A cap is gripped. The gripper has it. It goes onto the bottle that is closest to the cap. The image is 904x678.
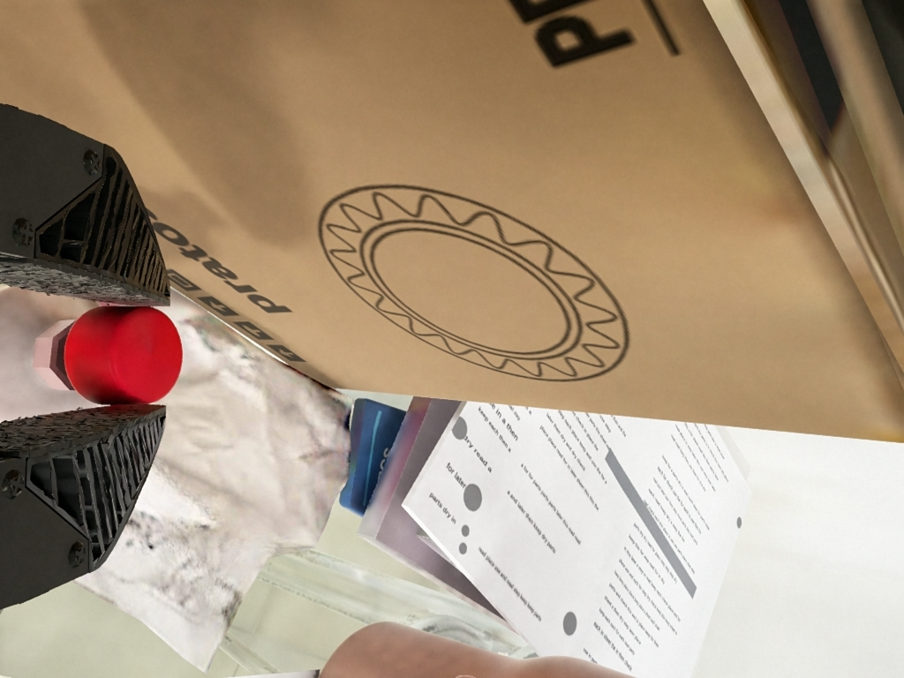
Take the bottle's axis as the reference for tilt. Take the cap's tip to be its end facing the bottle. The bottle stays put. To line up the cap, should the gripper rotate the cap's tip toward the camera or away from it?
Rotate the tip 21.8° away from the camera.
